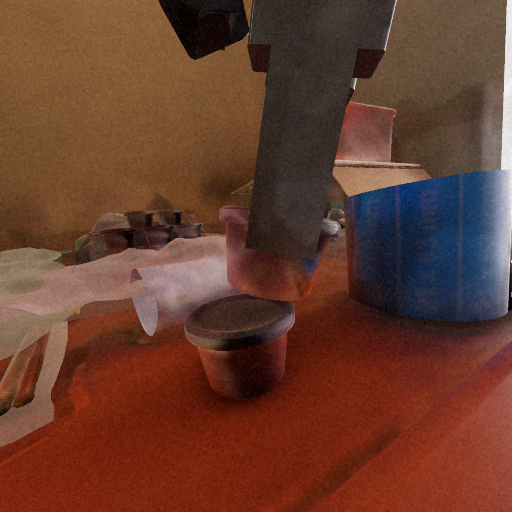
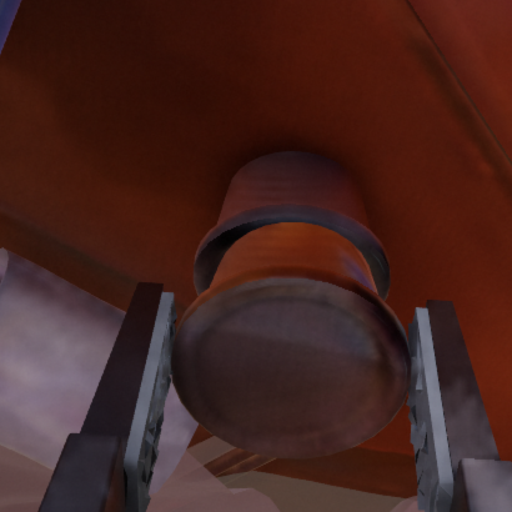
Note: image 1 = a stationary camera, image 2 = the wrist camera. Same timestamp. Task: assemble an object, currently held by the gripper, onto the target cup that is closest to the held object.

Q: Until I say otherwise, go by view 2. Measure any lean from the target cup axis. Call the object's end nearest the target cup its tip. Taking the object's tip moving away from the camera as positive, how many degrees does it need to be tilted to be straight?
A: -14°
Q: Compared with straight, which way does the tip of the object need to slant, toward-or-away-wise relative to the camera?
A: Toward the camera
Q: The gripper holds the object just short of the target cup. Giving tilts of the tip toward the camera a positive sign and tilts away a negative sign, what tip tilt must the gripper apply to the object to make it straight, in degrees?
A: +14°
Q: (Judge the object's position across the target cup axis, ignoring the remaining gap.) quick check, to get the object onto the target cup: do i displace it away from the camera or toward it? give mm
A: away from the camera, 12 mm
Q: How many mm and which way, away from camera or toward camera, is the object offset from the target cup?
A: 12 mm toward the camera.
